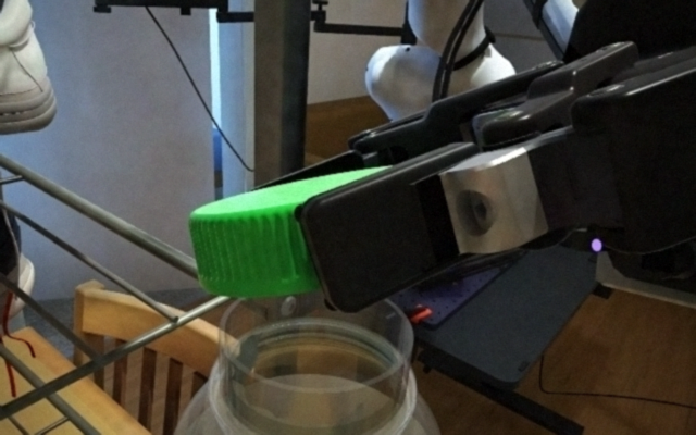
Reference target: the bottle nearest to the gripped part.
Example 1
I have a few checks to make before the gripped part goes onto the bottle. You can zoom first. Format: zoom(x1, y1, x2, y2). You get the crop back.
zoom(170, 95, 510, 435)
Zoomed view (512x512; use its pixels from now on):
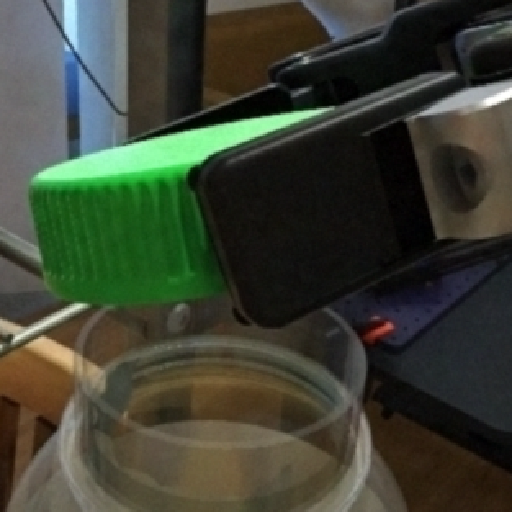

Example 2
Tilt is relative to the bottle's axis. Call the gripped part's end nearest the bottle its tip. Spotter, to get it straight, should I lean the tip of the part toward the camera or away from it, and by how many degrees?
Away from the camera, 14°

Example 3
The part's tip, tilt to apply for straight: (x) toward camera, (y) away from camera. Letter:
y

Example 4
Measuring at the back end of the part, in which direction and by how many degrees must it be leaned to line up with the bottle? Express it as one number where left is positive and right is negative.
-14°

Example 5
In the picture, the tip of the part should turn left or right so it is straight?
left

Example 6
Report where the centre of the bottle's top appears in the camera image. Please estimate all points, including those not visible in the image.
[222, 346]

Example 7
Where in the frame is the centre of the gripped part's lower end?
[231, 240]

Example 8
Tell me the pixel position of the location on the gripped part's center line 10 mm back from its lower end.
[219, 180]

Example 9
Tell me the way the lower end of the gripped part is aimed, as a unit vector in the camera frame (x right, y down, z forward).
[0.19, 0.97, 0.16]

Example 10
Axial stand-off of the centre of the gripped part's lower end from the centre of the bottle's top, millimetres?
20.4 mm

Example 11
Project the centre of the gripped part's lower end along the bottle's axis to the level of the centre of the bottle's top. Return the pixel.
[225, 345]
